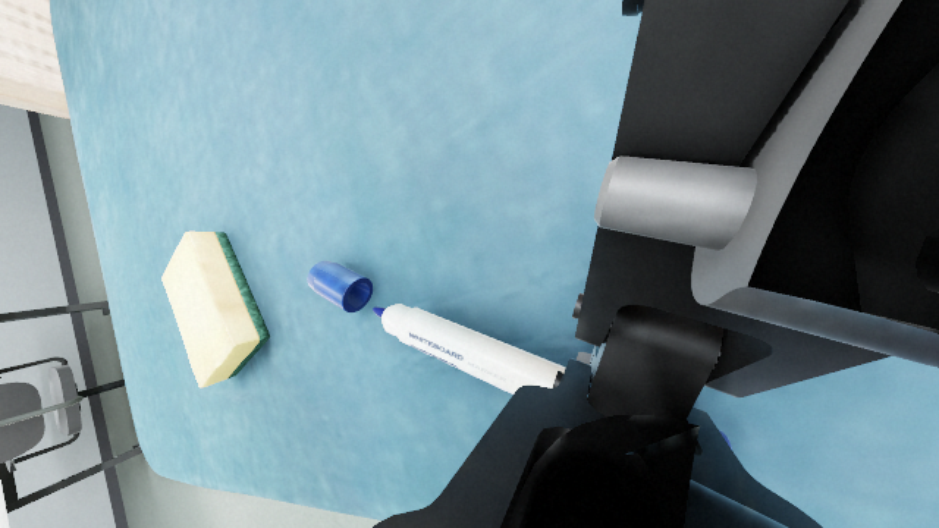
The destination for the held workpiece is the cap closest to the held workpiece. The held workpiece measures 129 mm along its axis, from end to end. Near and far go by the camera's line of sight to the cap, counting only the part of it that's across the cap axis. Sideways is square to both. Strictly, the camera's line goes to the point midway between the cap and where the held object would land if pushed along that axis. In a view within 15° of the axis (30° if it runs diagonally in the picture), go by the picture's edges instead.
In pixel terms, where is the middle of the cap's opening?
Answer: (358, 295)
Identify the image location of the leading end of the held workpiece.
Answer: (374, 309)
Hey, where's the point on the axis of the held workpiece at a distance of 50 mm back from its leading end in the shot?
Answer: (471, 351)
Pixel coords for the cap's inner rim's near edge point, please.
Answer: (350, 290)
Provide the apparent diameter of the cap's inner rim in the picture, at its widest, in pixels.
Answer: 28 px
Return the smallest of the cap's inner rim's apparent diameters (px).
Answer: 18 px
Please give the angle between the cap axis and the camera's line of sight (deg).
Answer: 50°
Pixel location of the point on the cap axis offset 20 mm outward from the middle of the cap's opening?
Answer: (388, 311)
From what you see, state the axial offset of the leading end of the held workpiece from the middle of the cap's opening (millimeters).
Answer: 17.4 mm
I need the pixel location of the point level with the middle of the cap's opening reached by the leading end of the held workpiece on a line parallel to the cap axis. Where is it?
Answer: (348, 294)
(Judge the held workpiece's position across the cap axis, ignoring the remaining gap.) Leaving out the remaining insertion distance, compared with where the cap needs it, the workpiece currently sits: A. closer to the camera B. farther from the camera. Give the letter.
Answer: A
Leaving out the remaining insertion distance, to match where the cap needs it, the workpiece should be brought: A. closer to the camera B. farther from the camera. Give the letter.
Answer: B
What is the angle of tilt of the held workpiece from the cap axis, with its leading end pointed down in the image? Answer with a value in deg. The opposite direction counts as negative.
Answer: 5
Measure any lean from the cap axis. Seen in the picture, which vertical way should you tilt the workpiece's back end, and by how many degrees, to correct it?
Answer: Down, 5°
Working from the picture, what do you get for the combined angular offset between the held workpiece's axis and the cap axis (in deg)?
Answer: 5°
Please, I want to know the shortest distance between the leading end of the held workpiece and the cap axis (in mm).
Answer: 7.2 mm
